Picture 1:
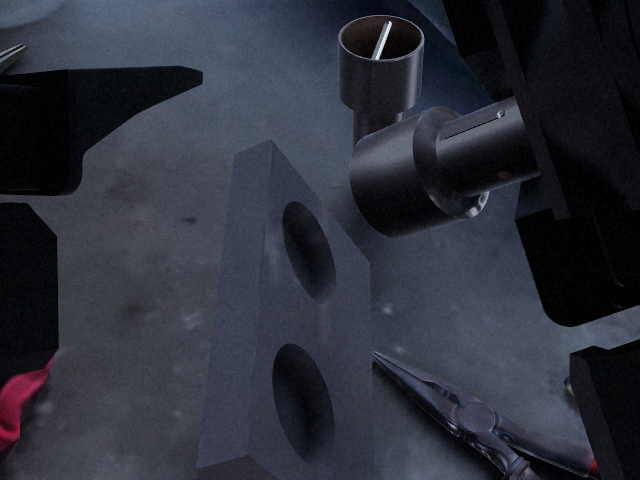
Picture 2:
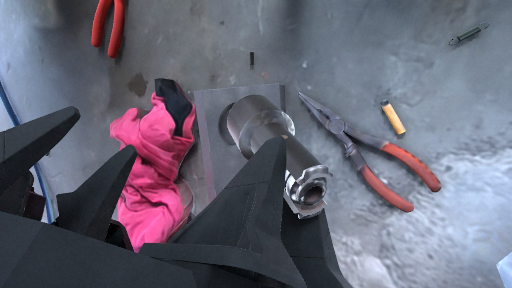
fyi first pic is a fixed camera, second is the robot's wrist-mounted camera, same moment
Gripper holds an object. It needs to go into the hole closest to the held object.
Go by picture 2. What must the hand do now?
Swing the object's rear end 21° up in the image and 11° farther from the camera, pivoting on its leading end. Shift the object 6 mm down in the image and 12 mm farther from the camera. Then guide it straight in.
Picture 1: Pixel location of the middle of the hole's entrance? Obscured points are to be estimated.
(310, 252)
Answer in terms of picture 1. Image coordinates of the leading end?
(387, 185)
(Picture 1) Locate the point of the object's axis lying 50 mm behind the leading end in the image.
(499, 145)
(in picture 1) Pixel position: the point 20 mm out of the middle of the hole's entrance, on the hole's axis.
(357, 235)
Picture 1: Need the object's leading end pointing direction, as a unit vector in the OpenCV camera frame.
[-0.66, 0.22, 0.72]
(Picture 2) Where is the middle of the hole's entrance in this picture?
(238, 125)
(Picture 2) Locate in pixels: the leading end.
(252, 119)
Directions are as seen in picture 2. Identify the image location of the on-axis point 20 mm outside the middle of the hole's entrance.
(251, 126)
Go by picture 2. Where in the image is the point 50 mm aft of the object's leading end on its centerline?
(279, 153)
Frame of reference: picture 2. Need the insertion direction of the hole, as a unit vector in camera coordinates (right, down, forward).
[-0.58, -0.13, 0.81]
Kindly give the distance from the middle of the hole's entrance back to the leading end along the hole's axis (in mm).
37 mm
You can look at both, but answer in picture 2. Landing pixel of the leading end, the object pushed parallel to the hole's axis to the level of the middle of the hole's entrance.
(227, 117)
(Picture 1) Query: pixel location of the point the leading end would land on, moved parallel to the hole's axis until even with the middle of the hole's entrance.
(297, 219)
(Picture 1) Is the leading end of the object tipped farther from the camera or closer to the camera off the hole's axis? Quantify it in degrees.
farther, 24°
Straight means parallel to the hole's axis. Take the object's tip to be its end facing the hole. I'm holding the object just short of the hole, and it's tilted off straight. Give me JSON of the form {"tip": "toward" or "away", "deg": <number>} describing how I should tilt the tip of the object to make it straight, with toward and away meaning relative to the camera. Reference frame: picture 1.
{"tip": "toward", "deg": 24}
